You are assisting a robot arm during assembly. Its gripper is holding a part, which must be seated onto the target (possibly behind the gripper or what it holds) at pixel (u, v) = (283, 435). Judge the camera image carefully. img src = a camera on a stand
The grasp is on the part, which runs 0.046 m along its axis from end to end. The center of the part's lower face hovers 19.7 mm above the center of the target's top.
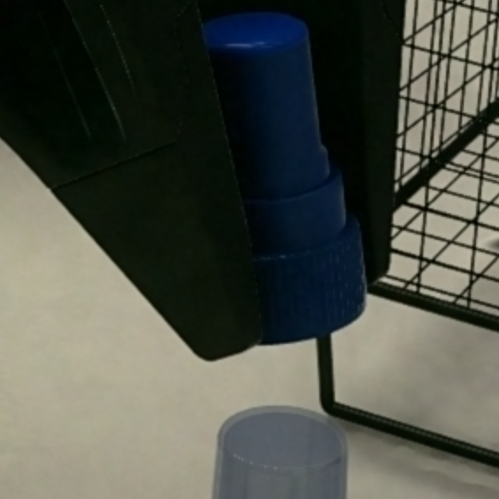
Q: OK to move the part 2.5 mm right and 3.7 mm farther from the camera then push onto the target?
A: Not yet. That move goes the wrong way. Tilt the part's rear end 9 degrees right and 6 degrees closer to the camera, pivoting on its bottom. Shift the part 2.5 mm right and 3.7 mm closer to the camera. Then slide it straight on.
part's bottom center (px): (275, 312)
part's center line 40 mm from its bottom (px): (251, 61)
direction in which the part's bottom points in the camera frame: [0.07, 0.91, 0.41]
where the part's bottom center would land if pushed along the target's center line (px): (268, 422)
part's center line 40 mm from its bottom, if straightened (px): (292, 70)
